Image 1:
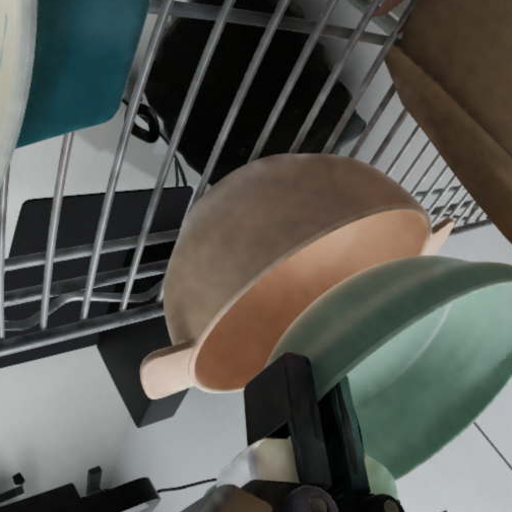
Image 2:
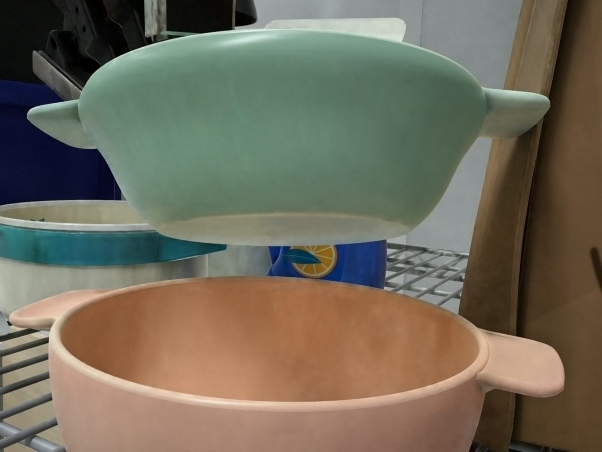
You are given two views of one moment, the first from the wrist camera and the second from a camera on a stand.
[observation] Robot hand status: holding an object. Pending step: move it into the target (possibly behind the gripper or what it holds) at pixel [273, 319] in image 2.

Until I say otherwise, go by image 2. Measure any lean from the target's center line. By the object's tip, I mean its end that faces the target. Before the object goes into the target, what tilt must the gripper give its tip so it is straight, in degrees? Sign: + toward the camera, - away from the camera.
-15°
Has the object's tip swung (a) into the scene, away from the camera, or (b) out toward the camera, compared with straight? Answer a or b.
b
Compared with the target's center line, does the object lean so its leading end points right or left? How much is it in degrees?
2° right
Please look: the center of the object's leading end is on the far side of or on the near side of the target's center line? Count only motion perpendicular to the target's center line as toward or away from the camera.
far side
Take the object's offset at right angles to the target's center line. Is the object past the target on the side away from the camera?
Yes
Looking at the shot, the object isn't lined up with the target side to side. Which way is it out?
Right
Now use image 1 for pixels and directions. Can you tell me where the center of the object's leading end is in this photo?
[358, 340]
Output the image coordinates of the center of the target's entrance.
[319, 309]
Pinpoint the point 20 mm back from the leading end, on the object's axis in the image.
[388, 377]
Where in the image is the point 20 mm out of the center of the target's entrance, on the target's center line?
[347, 347]
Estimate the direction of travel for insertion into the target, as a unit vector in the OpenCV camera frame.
[-0.59, -0.71, 0.38]
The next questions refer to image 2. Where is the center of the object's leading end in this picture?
[284, 233]
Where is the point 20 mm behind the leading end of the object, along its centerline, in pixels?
[284, 169]
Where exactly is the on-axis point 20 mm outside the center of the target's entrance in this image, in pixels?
[276, 251]
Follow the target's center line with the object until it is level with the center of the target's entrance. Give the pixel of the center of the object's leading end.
[281, 307]
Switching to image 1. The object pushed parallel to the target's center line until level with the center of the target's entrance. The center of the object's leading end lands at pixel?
[323, 293]
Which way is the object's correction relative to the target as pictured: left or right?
Left
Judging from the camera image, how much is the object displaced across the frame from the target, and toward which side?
5.1 mm toward the right
